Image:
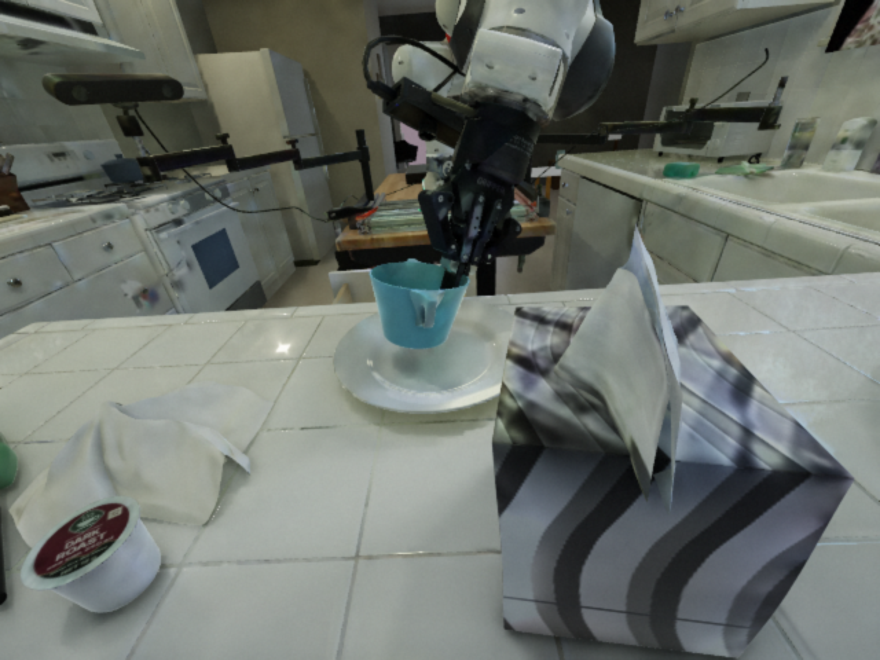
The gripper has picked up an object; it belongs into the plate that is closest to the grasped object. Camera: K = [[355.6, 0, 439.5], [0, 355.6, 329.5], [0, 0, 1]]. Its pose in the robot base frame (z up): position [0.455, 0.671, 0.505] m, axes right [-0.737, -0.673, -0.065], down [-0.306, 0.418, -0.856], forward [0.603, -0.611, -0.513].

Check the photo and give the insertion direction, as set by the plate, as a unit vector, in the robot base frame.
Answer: [0.00, 0.00, -1.00]
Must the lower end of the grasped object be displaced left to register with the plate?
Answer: No
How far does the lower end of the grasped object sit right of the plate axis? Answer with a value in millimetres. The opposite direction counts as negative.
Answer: -17.5
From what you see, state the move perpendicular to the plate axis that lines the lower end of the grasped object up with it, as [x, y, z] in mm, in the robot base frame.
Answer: [-10.4, -14.3, 0.0]
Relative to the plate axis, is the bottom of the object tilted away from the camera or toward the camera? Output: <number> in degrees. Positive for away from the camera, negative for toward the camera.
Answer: -6.1
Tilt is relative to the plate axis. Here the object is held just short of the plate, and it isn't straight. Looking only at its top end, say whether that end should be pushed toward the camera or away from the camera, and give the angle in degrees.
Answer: Toward the camera, 6.1°
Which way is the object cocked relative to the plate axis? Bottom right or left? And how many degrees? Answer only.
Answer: Left, 9.3 degrees
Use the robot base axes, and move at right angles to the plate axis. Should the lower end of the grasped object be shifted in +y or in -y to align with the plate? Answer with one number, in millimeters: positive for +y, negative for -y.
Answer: -14.3
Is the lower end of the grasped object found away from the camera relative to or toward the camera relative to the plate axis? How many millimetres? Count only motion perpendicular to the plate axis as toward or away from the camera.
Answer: Unclear from this view: somewhere between 10.0 mm toward and 2.0 mm away. A closer look or another angle would help.
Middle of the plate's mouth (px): (432, 341)
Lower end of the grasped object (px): (415, 335)
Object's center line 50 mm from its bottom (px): (418, 290)
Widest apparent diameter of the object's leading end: 63 px
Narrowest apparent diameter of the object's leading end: 27 px
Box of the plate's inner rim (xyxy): [338, 300, 528, 406]
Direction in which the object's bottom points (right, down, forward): [-0.09, 0.91, 0.41]
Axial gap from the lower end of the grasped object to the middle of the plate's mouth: 11.4 mm
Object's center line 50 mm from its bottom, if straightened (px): (410, 292)
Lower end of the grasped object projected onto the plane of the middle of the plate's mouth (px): (416, 344)
